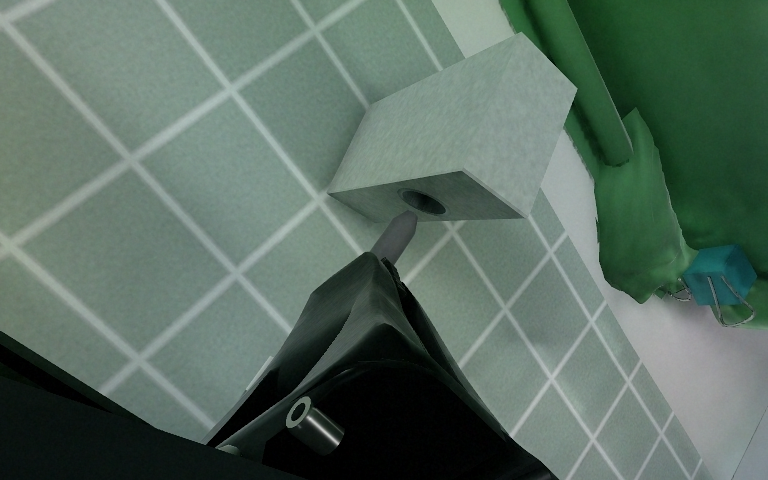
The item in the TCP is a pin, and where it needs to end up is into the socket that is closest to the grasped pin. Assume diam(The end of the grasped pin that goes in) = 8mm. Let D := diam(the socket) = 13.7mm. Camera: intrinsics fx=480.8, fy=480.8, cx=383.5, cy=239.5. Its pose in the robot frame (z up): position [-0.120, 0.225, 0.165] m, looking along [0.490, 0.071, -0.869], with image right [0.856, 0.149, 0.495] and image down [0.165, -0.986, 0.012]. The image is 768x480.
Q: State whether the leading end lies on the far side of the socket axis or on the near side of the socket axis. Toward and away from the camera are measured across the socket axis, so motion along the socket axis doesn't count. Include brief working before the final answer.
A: Leading end at (412, 214), socket at (423, 202)
Gap along the axis ≈ 4.2 mm
Pushed straight in, it lands at (417, 202)
Its miss has a component of 1.9 px to the far side
Scale that way ≈ 1.07 px/mm
Offset = 1.9 / 1.07 = 1.8 mm
Answer: Far side
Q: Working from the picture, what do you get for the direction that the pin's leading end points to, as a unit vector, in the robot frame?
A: [0.52, 0.85, -0.08]
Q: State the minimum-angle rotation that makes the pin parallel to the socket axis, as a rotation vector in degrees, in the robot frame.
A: [4, -1, 14]
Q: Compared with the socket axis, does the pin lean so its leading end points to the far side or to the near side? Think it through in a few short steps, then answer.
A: If it were straight, the pin would be seen about 73° from end-on
It's seen about 63° from end-on
Its tail end leans 73 - 63 = 10° to the near side, so its leading end points to the far side
Answer: Far side
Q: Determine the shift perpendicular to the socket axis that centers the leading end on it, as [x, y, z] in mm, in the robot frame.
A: [0.7, -0.2, 2.4]
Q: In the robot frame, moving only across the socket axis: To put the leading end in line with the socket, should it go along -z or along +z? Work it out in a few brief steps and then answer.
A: Move right ≈ 1.8 mm, along [0.83, -0.26, 0.49]
Move to the far side ≈ -1.7 mm, along [0.47, -0.15, -0.87]
z: 1.8 × 0.49 + -1.7 × -0.87 = 2.4 mm
Answer: +z
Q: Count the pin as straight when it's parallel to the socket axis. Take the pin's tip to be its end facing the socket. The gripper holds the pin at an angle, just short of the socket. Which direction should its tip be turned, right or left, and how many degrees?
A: Left, 9 degrees
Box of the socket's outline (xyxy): [402, 190, 445, 214]
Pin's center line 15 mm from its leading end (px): (385, 253)
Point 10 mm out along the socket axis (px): (410, 233)
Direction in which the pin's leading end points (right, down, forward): [0.53, -0.76, 0.38]
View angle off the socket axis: 72 deg
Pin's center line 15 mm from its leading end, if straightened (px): (391, 260)
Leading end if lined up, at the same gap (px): (418, 215)
